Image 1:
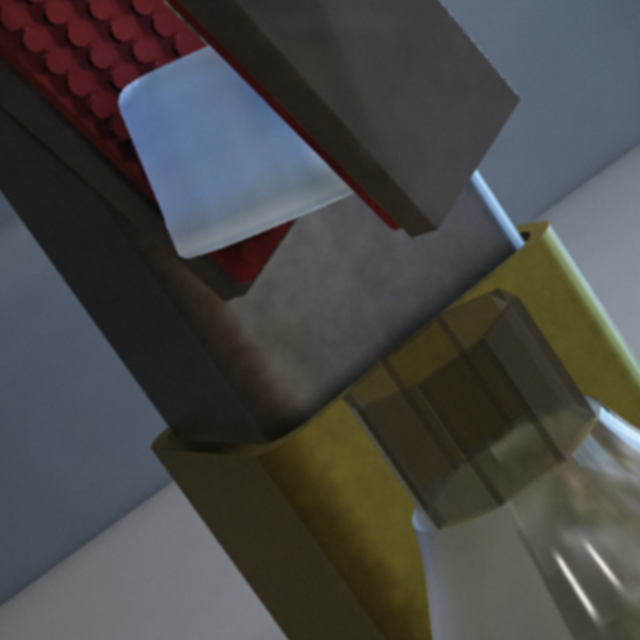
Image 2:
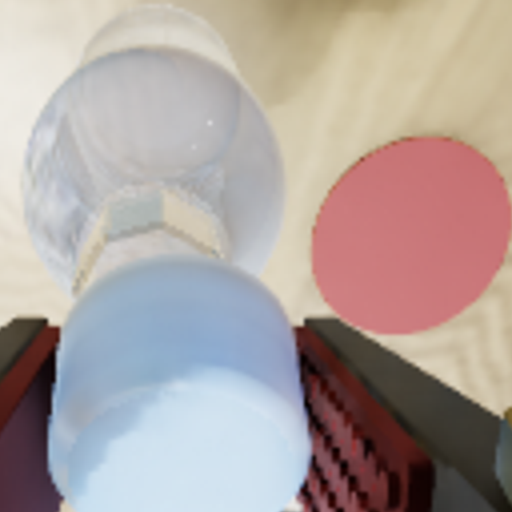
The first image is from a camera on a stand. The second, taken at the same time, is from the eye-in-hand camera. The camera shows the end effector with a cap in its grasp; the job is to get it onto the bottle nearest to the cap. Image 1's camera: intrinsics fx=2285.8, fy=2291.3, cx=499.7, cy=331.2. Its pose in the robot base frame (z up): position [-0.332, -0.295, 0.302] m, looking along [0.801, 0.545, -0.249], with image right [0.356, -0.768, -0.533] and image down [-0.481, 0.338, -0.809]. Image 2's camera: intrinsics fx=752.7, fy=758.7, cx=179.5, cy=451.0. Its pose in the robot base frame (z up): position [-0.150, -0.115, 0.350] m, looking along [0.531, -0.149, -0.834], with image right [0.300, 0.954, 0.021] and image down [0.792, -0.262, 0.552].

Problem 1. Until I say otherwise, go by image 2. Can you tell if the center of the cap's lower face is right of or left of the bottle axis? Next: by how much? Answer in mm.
Right, 3.6 mm
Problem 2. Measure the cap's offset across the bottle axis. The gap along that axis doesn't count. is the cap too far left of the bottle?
no
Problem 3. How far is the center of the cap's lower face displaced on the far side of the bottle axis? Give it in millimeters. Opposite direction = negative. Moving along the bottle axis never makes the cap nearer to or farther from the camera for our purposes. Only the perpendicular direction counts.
-2.2
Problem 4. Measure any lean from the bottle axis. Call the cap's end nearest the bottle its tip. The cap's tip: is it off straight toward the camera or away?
Toward, by 13°.
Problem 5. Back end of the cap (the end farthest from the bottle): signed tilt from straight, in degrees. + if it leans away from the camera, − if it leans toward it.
13°
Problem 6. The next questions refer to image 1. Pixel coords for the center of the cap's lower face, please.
(301, 212)
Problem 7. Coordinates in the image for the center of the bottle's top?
(429, 348)
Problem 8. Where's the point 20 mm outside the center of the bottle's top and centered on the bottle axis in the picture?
(342, 217)
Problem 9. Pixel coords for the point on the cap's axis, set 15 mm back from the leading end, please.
(253, 100)
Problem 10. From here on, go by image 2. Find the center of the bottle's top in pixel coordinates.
(152, 301)
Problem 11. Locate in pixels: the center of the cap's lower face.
(177, 351)
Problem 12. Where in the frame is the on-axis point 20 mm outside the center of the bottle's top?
(151, 355)
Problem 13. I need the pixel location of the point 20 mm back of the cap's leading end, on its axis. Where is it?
(179, 459)
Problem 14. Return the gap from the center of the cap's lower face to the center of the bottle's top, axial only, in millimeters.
23.1 mm
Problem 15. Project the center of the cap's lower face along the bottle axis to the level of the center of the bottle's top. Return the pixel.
(174, 288)
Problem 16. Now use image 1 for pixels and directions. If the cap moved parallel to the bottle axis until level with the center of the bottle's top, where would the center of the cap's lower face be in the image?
(402, 362)
